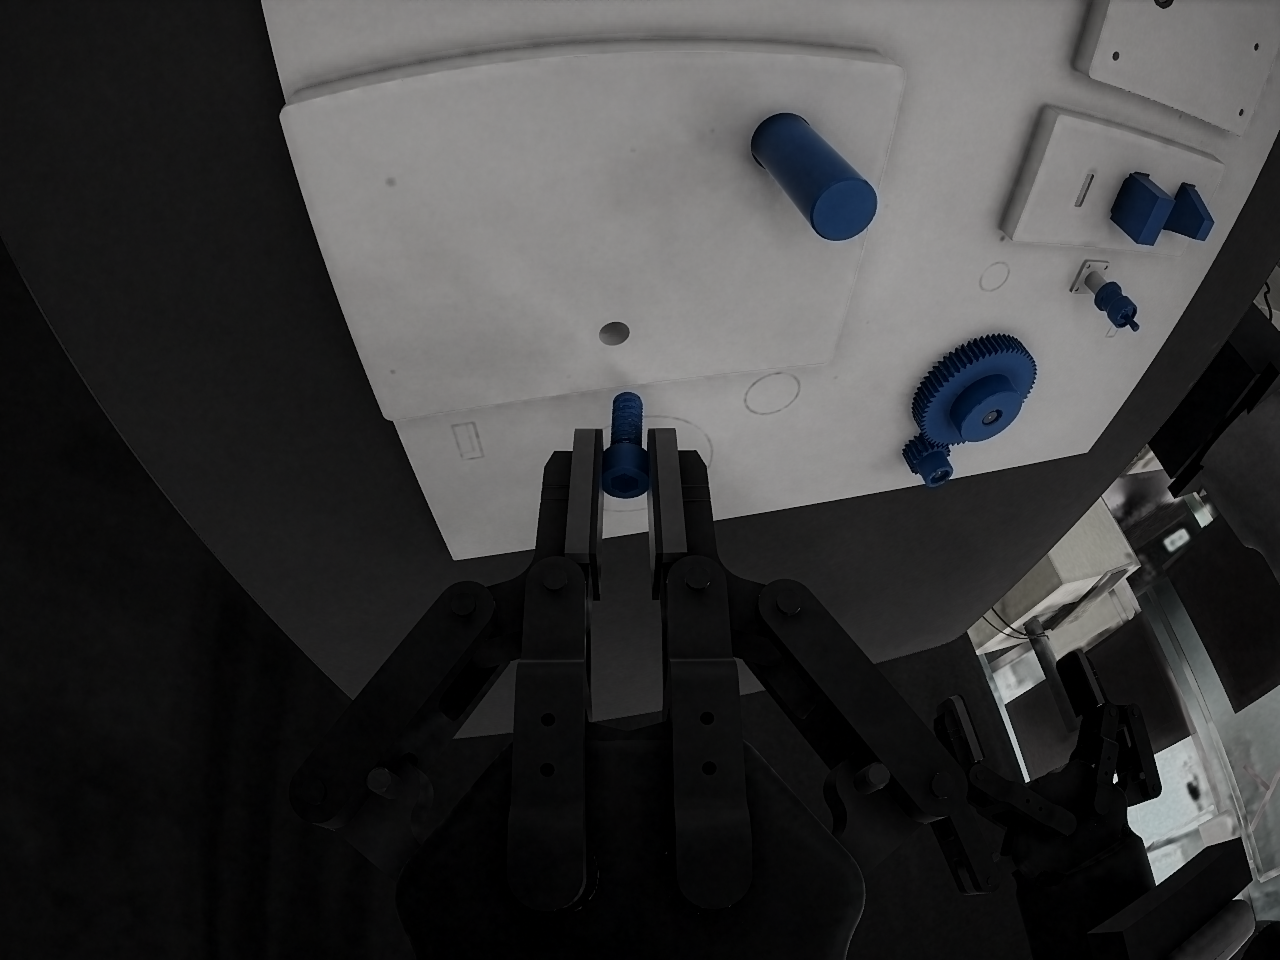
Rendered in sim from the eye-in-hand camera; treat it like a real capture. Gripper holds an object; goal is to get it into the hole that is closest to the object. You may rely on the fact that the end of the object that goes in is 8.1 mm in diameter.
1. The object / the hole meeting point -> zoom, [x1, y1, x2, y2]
[520, 320, 730, 530]
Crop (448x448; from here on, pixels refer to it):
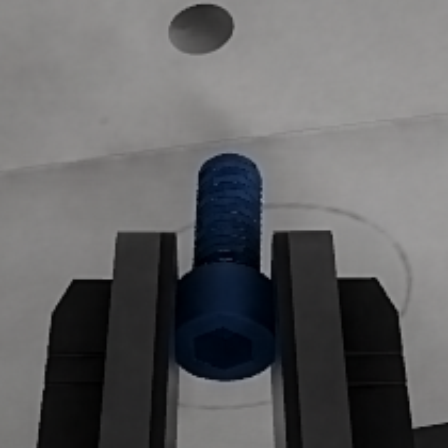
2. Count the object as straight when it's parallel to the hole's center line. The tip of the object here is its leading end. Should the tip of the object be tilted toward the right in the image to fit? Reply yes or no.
no
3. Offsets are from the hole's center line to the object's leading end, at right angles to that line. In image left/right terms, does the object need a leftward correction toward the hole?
No
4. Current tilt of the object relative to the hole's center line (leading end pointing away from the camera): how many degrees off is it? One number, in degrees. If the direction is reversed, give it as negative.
3.7
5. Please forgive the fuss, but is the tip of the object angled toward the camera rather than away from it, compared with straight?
No
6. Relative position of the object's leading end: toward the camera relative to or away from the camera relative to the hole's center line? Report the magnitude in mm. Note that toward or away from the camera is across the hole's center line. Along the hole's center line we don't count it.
Away, 4 mm
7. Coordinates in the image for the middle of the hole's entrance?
(201, 30)
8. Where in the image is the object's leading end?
(230, 176)
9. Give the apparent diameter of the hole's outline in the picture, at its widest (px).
65 px
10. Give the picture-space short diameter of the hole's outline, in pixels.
49 px
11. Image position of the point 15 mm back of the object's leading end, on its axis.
(226, 263)
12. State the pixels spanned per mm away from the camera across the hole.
5.5
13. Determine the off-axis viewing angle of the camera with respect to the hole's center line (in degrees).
40.7 degrees
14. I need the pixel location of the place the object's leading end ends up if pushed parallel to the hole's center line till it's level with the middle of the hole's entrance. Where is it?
(198, 53)
